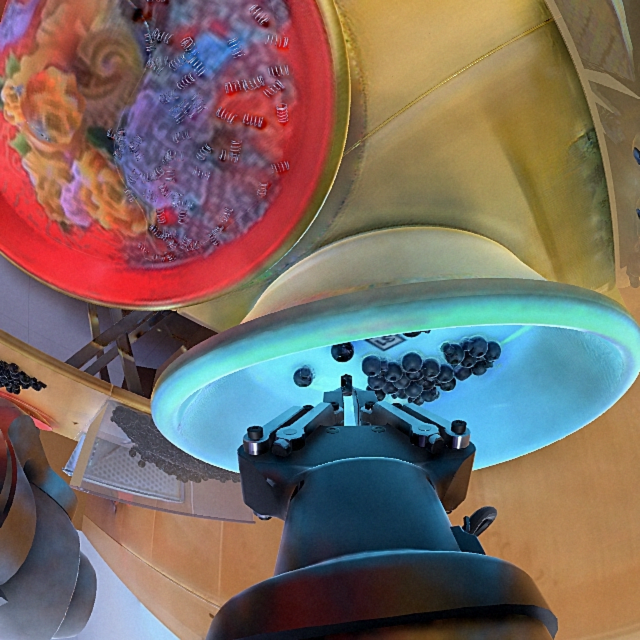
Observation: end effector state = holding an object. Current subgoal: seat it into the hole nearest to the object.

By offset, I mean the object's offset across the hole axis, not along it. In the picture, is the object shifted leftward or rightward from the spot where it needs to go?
It's shifted rightward.
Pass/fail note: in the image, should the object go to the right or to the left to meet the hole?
To the left
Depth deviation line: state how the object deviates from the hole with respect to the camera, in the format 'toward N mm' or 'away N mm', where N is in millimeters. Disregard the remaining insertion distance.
toward 2.4 mm
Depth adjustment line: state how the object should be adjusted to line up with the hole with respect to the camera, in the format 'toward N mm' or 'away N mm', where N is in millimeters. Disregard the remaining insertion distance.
away 2.4 mm
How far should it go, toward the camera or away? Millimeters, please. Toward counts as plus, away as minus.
-2.4 mm
